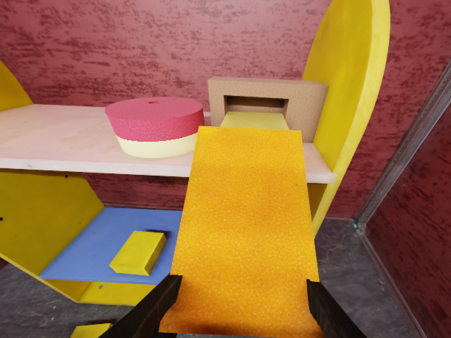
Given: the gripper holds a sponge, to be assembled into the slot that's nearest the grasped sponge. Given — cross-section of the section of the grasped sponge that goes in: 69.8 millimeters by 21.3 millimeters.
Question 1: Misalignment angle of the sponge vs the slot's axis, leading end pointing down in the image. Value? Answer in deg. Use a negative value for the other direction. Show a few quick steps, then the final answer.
Leading end at (249, 139)
50 mm back along its center line: (246, 201)
If it were straight, that would be at (248, 175)
The difference has a component of 31.0 px down in the image
At about 1.4 px/mm, that's 31.0 / 1.4 = 22.1 mm
Its rear end leans asin(22.1 / 50) = 26° that way, so its leading end points up in the image
Answer: -26
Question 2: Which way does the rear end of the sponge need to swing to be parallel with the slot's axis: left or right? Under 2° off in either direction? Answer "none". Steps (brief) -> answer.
Leading end at (249, 139)
50 mm back along its center line: (246, 201)
If it were straight, that would be at (248, 175)
The difference has a component of 1.2 px left
At about 1.76 px/mm, that's 1.2 / 1.76 = 0.7 mm
Its rear end leans asin(0.7 / 50) = 1° that way, so its leading end points right
Answer: none
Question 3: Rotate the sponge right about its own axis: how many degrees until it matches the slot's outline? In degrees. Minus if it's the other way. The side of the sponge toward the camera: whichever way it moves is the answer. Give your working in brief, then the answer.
Across its leading end, its midline runs from (202, 137) to (296, 140)
Matched to the slot, that would run from (202, 136) to (296, 141)
So it's rolled about 1° left
Answer: 1
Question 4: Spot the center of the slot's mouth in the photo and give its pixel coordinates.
(255, 108)
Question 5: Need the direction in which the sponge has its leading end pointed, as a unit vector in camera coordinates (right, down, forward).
[0.04, -0.91, 0.40]
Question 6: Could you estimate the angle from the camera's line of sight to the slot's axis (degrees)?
12°
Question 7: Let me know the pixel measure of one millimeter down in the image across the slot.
1.0
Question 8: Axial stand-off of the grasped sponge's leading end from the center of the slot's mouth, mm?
Can't tell exactly when looking along the axis: roughly 79 to 102 mm. A look from the side would help.
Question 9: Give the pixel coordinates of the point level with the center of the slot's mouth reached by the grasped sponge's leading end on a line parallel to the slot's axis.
(250, 110)
